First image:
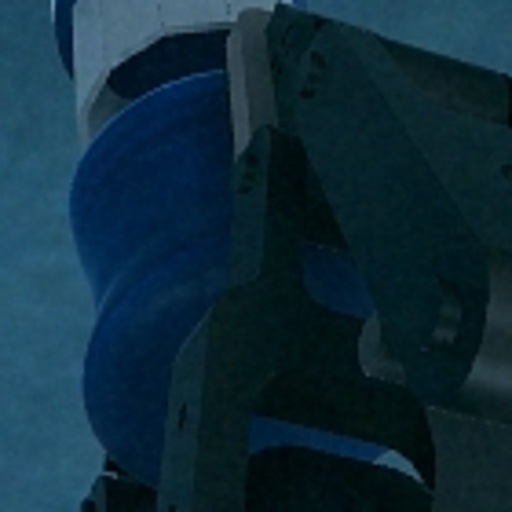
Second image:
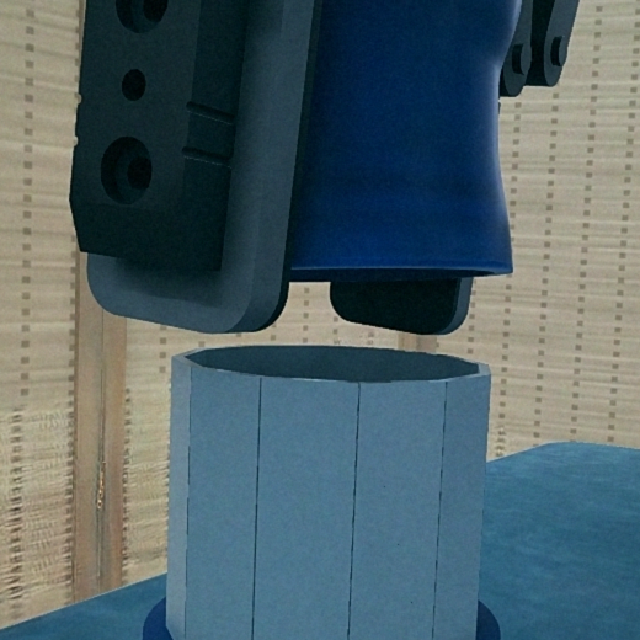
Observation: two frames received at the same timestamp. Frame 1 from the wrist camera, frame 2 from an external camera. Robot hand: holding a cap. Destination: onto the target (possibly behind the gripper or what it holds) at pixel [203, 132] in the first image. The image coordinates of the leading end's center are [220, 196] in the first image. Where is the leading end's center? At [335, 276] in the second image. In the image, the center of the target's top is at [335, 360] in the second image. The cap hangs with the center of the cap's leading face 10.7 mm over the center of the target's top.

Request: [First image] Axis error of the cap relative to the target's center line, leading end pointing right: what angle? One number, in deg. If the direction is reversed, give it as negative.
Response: -4

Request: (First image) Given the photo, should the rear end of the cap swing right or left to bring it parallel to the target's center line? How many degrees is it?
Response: Left, 4 degrees

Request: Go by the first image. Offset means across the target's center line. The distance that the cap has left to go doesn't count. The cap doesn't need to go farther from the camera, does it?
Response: No, it doesn't.

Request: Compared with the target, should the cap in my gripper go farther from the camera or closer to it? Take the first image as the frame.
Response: It should go closer to the camera.

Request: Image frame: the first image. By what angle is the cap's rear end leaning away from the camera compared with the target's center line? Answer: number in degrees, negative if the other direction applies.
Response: 3

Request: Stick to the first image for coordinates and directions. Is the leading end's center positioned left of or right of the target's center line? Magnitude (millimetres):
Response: Right, 0.6 mm
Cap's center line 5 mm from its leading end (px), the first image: [227, 217]
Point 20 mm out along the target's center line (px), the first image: [219, 209]
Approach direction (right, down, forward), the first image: [-0.10, -0.47, 0.88]
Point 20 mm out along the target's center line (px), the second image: [342, 203]
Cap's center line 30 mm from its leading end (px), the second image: [330, 46]
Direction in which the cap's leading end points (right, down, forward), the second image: [0.02, 1.00, 0.05]
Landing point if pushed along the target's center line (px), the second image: [332, 356]
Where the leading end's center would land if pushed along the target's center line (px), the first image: [212, 156]

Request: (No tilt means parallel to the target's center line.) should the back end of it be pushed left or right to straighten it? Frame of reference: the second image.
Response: right

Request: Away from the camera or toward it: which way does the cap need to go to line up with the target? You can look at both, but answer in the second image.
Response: toward

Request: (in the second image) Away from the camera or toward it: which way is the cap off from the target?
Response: away
